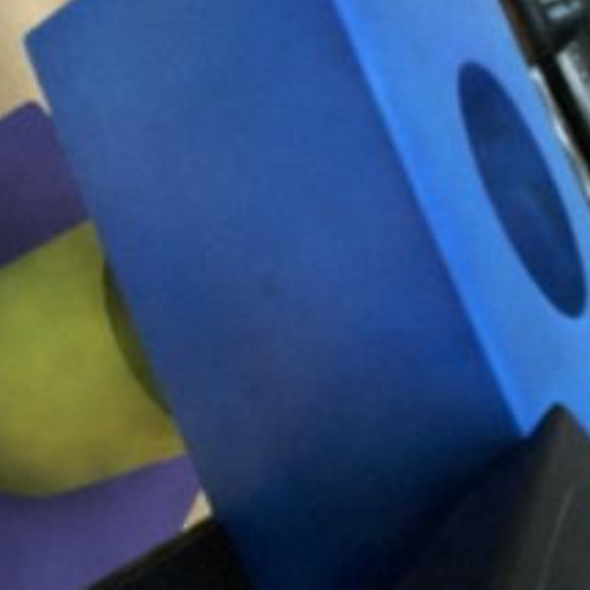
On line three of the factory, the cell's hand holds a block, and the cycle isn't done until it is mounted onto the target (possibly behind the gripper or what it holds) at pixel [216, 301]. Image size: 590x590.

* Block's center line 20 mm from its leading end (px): (428, 226)

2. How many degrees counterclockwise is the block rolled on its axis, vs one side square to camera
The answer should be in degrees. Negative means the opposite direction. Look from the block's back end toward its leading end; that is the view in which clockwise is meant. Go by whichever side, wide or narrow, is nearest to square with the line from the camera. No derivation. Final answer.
+1
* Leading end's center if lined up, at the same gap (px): (268, 278)
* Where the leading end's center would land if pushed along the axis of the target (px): (273, 291)
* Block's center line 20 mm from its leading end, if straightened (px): (427, 225)
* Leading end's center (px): (321, 270)

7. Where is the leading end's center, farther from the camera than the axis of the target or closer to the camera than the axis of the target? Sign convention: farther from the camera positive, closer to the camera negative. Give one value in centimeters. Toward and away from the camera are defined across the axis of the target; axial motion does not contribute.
+1.35
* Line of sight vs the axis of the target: 49 deg
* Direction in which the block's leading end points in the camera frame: [-0.84, 0.37, 0.40]
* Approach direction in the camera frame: [-0.84, 0.38, 0.39]
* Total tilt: 1 deg
